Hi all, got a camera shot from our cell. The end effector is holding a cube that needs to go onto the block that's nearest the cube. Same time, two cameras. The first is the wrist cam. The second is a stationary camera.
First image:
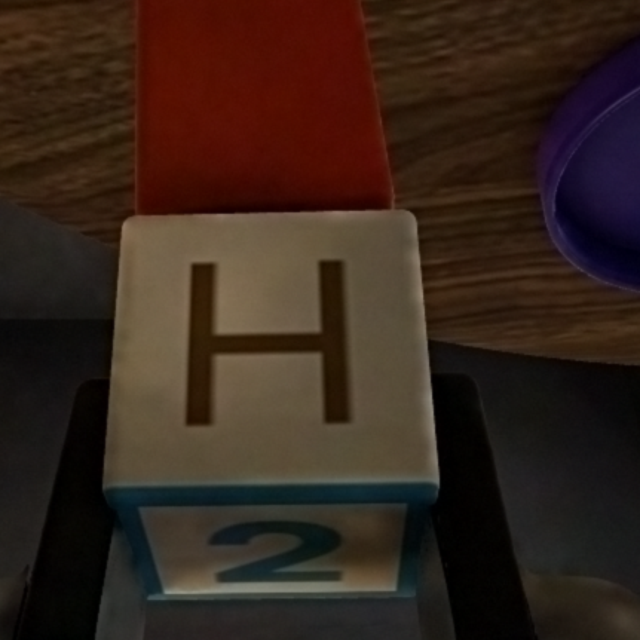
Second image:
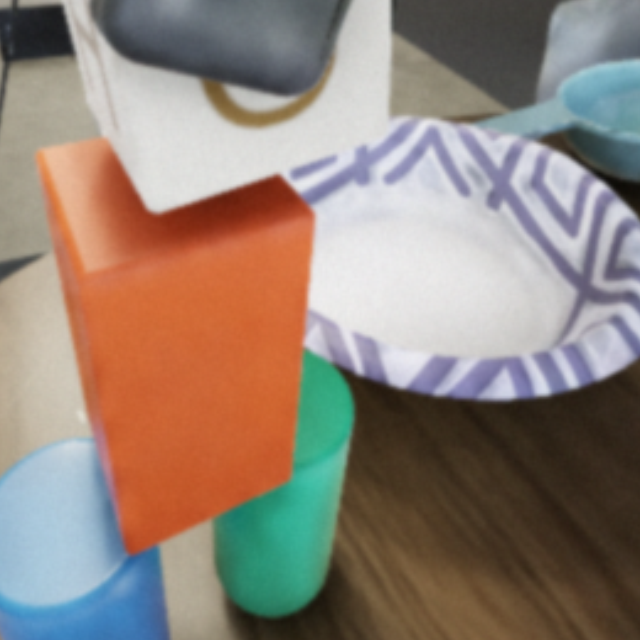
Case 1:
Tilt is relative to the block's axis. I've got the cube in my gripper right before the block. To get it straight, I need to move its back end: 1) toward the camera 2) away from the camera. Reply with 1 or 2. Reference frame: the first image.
1
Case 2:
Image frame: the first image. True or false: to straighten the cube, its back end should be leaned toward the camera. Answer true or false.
true
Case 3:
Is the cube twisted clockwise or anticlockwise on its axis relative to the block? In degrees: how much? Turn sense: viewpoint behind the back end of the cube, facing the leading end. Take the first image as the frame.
0 degrees
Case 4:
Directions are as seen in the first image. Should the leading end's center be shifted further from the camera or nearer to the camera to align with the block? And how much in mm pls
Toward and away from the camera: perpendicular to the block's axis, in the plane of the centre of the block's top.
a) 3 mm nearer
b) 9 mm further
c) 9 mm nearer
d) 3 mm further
b
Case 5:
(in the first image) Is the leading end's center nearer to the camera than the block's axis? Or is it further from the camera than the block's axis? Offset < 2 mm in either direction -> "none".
nearer
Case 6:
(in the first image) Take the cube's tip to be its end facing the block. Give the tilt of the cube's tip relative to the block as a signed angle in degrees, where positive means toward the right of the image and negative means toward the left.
+4°
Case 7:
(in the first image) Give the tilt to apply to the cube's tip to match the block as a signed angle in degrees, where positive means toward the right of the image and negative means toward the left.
-4°
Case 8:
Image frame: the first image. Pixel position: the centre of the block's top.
[270, 284]
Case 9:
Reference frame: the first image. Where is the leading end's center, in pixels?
[272, 283]
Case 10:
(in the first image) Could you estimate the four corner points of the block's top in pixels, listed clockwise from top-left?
[133, 216], [397, 195], [390, 343], [160, 362]
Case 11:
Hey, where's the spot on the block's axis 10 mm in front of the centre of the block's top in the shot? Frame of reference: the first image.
[276, 354]
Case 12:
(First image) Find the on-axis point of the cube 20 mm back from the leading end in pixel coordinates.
[274, 451]
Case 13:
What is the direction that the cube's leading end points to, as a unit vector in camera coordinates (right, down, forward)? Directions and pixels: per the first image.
[0.00, -0.79, 0.61]
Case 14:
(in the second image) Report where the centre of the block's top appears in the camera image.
[167, 177]
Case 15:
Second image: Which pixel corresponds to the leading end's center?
[229, 124]
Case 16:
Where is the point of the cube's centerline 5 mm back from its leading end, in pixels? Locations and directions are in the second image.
[224, 90]
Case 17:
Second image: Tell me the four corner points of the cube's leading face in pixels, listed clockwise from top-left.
[90, 111], [280, 62], [393, 140], [151, 221]
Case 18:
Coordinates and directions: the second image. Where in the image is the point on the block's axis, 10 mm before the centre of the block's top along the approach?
[163, 110]
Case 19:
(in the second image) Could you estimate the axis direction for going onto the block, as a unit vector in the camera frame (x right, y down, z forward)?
[-0.04, 0.84, 0.54]
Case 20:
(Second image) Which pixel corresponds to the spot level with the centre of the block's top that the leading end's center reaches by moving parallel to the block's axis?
[229, 164]
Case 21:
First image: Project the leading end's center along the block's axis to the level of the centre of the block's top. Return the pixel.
[269, 239]
